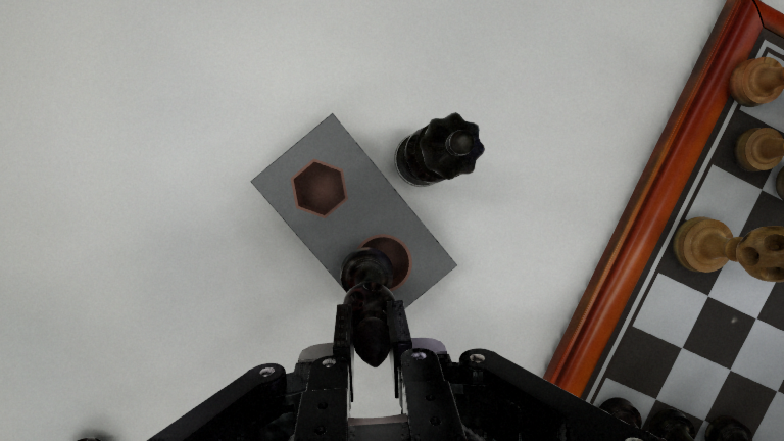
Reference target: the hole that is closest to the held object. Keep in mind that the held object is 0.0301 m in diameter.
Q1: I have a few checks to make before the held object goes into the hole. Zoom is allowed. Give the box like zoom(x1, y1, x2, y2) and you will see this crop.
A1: zoom(230, 220, 450, 440)
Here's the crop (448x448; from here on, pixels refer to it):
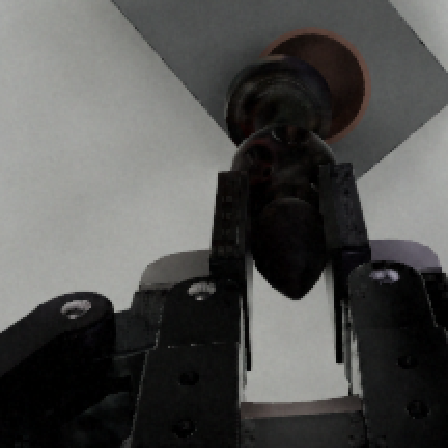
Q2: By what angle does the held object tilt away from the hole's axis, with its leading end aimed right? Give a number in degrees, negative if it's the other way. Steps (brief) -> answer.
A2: Leading end at [278, 104]
50 mm back along its center line: [281, 192]
If it were straight, that would be at [279, 151]
The difference has a component of 2.4 px right
At about 4.5 px/mm, that's 2.4 / 4.5 = 0.5 mm
Its tail end leans asin(0.5 / 50) = 1° that way, so its leading end points left
Answer: -1
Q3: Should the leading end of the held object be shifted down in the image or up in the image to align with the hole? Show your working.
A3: Leading end at [278, 104], hole at [310, 88]
Gap along the axis ≈ 4.4 mm
Pushed straight in, it lands at [278, 101]
Its miss has a component of 13.2 px down in the image
Scale that way ≈ 3.47 px/mm
Offset = 13.2 / 3.47 = 3.8 mm
Answer: up
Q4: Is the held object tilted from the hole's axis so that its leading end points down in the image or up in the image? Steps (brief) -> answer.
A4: Leading end at [278, 104]
50 mm back along its center line: [281, 192]
If it were straight, that would be at [279, 151]
The difference has a component of 42.3 px down in the image
At about 4.42 px/mm, that's 42.3 / 4.42 = 9.6 mm
Its tail end leans asin(9.6 / 50) = 11° that way, so its leading end points up in the image
Answer: up
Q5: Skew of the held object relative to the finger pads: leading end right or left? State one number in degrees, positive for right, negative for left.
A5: 0
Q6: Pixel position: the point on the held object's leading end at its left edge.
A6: [224, 105]
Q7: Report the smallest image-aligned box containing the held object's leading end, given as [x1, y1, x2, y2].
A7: [224, 53, 332, 154]
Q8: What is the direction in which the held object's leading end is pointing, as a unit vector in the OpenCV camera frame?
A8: [-0.07, -0.27, 0.96]
